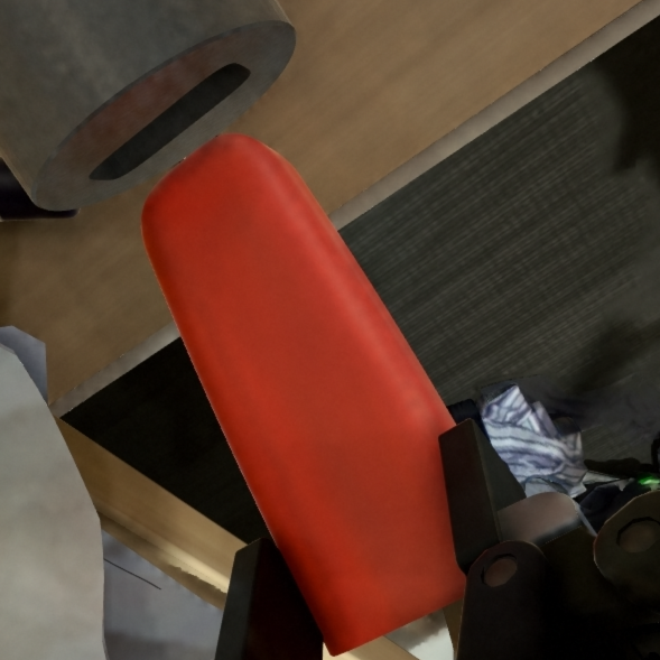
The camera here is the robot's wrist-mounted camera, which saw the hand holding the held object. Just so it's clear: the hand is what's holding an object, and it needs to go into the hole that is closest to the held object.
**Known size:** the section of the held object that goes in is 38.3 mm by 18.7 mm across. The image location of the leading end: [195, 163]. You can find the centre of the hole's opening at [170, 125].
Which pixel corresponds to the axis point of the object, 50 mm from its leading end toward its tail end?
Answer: [300, 361]

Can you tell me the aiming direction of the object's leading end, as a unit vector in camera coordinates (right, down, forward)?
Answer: [-0.47, -0.87, 0.14]

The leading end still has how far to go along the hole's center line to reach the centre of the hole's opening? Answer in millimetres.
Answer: 7.7 mm

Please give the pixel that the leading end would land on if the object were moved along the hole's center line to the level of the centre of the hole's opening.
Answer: [174, 131]

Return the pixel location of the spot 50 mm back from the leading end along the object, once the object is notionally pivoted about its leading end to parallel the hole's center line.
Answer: [321, 355]

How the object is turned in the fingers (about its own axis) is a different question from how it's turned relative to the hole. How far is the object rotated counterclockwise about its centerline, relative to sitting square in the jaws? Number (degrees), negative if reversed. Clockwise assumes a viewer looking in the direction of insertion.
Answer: 3

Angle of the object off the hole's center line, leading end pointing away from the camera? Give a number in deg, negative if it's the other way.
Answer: 17

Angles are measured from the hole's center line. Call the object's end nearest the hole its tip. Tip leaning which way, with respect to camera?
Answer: Away from the camera.

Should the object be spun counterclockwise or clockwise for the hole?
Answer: Clockwise

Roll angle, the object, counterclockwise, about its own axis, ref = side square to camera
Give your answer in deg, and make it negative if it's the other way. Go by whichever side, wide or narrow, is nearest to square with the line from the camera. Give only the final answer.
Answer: 21

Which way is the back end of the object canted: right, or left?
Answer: It's canted left.

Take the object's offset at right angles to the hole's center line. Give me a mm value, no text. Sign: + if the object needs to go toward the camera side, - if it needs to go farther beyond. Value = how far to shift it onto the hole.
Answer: 6.1

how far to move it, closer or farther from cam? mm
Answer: closer, 6.1 mm
